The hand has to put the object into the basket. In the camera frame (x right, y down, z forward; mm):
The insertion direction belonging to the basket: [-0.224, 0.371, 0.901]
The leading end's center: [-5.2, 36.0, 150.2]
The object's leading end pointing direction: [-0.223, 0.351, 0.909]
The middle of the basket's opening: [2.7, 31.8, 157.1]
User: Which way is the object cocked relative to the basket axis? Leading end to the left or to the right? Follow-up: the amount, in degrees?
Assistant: 0°
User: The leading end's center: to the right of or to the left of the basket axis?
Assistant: Left
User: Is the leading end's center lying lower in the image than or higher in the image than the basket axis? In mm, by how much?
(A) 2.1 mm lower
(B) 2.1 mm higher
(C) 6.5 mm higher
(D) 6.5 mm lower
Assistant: D
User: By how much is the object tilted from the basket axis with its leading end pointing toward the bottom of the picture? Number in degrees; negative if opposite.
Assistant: -1
